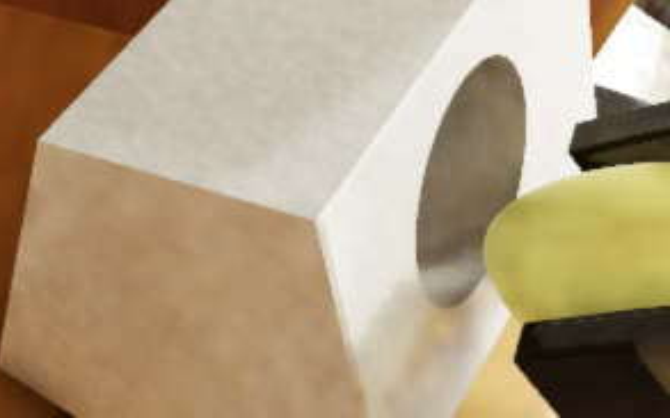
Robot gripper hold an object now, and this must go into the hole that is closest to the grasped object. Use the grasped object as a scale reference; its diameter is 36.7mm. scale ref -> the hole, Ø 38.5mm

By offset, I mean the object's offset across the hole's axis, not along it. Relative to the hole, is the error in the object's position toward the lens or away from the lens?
Away from the lens

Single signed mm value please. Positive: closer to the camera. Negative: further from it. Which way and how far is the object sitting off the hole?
-10.3

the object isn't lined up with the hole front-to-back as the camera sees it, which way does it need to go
forward, toward the camera

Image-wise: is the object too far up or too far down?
Too far down

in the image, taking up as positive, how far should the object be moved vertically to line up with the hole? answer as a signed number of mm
+7.7 mm

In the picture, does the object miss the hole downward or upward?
It misses downward in the picture.
